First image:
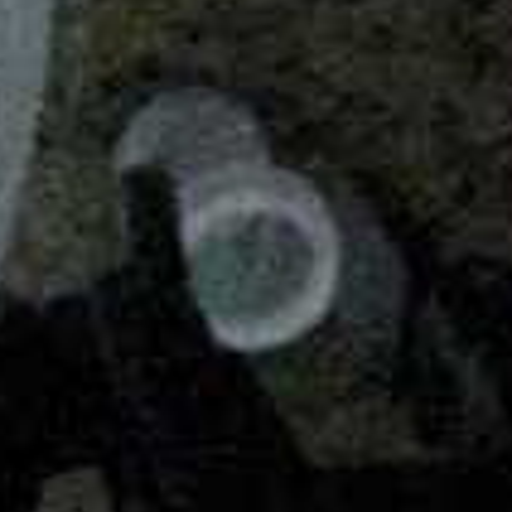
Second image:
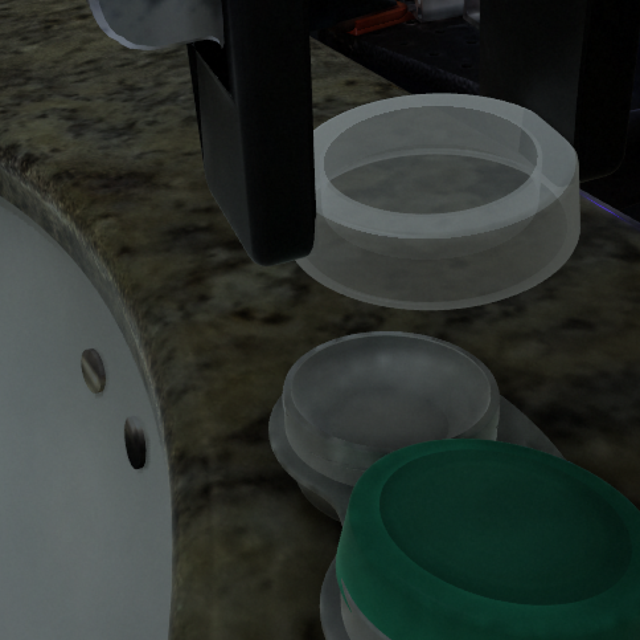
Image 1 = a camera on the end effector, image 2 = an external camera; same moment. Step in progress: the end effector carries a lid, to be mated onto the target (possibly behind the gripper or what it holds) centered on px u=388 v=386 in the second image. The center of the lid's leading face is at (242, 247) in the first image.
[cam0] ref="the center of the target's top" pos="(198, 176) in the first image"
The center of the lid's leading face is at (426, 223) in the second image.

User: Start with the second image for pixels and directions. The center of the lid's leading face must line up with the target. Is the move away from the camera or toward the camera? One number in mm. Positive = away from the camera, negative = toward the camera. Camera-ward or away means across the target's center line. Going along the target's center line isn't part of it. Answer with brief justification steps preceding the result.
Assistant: The second image: leading end at (426, 223), target at (388, 386)
The first image: leading end at (242, 247), target at (198, 176)
Let g be the gap along the axis, d the offset away from the second image's camera, and s the offset to the right in the second image
s ≈ 4.2 mm
In the second image it looks 18.6 mm out along the axis: 0.81 g + 0.59 d - 0.01 s = 18.6
In the first image it looks -0.5 mm across the axis (right is positive): 0.83 d + 0.55 s = -0.5
Solving: g = 25.5 mm, d = -3.4 mm
Answer: 3.4

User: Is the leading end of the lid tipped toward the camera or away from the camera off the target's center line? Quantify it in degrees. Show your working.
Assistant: Leading end at (426, 223)
10 mm back along its center line: (427, 147)
If it were straight, that would be at (428, 142)
The difference has a component of 4.8 px toward the camera
At about 3.72 px/mm, that's 4.8 / 3.72 = 1.3 mm
Its tail end leans asin(1.3 / 10) = 7° that way, so its leading end points away from the camera
Answer: Away, 7 degrees

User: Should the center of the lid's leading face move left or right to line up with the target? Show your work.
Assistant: Leading end at (426, 223), target at (388, 386)
Gap along the axis ≈ 25.6 mm
Pushed straight on, it lands at (422, 403)
Its miss has a component of 34.0 px right
Scale that way ≈ 8.16 px/mm
Offset = 34.0 / 8.16 = 4.2 mm
Answer: Left

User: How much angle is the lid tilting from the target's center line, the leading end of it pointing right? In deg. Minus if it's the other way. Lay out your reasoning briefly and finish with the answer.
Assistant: Leading end at (426, 223)
10 mm back along its center line: (427, 147)
If it were straight, that would be at (428, 142)
The difference has a component of 1.4 px left
At about 9.66 px/mm, that's 1.4 / 9.66 = 0.1 mm
Its tail end leans asin(0.1 / 10) = 1° that way, so its leading end points right
Answer: 1
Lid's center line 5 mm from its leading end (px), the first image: (247, 261)
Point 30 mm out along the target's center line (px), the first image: (235, 230)
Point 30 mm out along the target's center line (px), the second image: (389, 175)
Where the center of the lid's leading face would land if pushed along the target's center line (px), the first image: (210, 199)
